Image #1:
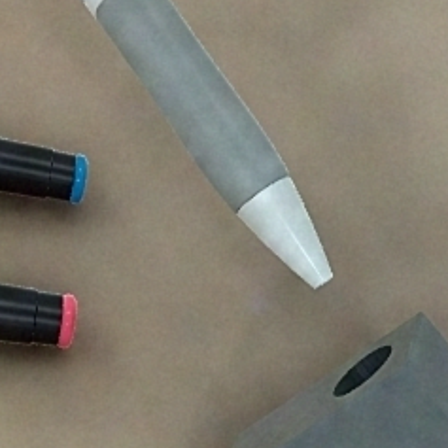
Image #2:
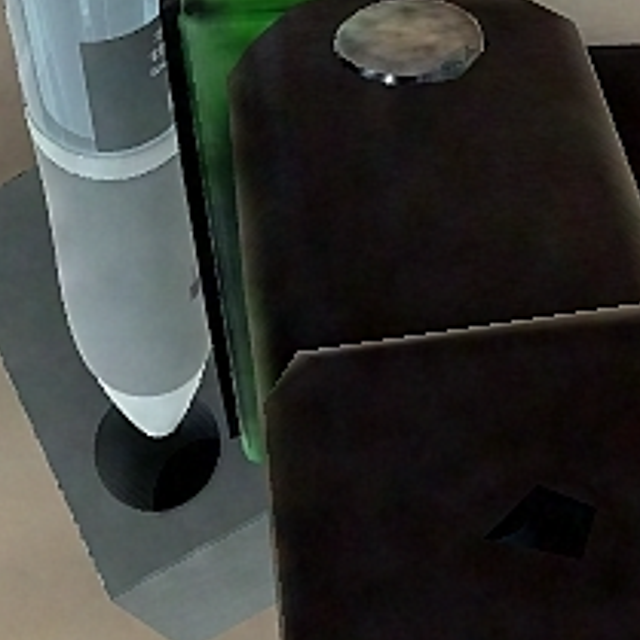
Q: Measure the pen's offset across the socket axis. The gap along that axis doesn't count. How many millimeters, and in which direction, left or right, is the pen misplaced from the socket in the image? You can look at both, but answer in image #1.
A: 4 mm, right

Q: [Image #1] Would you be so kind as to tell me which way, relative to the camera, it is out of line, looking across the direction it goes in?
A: Away from the camera

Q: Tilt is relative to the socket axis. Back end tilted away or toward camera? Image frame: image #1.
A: away

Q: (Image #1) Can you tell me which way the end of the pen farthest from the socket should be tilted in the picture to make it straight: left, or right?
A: Left

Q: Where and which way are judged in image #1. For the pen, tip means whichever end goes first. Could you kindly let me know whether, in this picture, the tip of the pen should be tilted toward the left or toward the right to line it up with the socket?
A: The tip should be tilted toward the right.
